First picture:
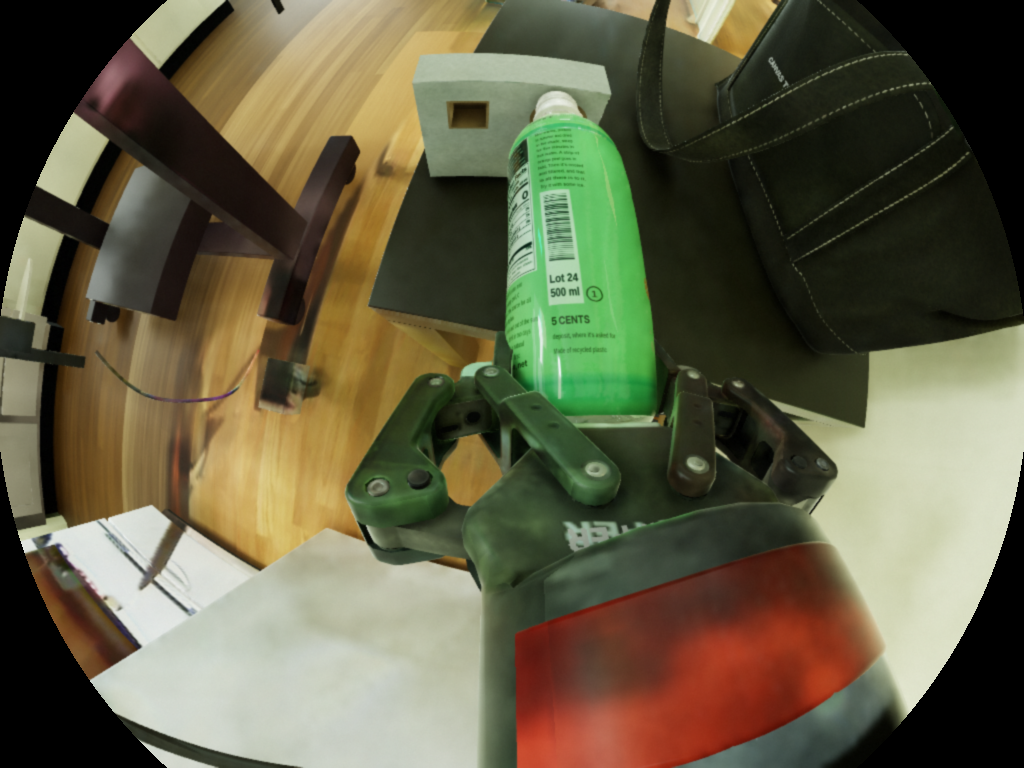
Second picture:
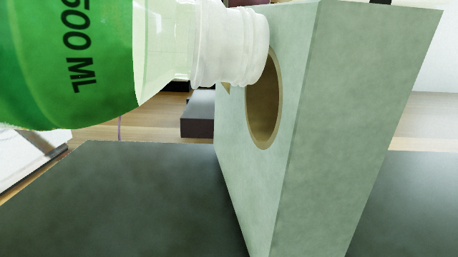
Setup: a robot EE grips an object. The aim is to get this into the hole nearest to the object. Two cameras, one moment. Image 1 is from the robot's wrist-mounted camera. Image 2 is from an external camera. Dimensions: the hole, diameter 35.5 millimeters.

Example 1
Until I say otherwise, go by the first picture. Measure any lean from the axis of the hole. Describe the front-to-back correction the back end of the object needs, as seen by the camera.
Leaning away from the camera
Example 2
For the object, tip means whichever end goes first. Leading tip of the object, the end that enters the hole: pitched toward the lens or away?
Away
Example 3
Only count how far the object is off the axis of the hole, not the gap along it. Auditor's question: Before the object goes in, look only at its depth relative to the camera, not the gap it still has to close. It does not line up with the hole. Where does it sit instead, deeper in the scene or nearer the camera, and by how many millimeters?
Nearer the camera, 17.7 mm
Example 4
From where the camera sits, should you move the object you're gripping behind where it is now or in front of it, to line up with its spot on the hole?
Behind
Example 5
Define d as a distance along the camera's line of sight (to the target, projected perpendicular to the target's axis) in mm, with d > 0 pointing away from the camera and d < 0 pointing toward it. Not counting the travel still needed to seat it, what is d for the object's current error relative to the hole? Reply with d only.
-17.7
